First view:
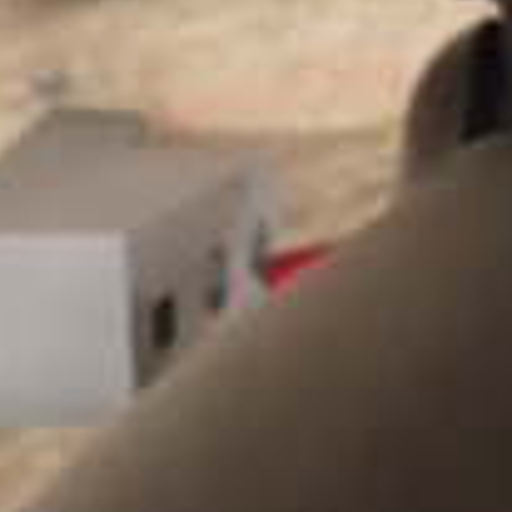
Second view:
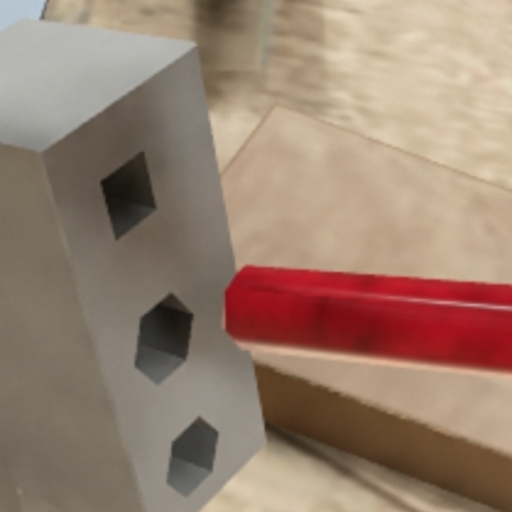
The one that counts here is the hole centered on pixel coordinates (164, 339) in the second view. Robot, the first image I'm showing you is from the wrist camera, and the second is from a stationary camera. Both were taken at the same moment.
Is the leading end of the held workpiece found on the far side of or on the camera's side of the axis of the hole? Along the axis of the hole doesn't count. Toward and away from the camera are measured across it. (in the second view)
Camera's side

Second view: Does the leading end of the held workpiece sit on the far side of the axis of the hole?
No

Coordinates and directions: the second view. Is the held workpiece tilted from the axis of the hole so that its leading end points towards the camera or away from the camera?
Towards

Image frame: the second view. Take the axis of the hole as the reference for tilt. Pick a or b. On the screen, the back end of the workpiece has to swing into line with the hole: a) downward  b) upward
a

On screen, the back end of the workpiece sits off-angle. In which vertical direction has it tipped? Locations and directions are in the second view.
Up

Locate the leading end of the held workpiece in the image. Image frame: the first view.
(274, 287)

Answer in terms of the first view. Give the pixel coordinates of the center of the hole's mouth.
(217, 281)

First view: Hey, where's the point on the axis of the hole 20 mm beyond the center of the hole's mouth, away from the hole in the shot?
(339, 280)

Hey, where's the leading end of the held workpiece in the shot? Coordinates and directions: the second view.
(235, 307)

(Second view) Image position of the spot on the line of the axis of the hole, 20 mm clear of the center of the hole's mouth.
(292, 382)

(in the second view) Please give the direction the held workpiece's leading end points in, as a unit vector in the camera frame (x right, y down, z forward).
[-0.89, -0.17, 0.42]

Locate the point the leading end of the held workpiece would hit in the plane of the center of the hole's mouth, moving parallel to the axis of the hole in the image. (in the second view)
(158, 284)

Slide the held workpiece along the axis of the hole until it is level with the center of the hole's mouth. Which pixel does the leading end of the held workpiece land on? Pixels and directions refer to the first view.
(198, 288)
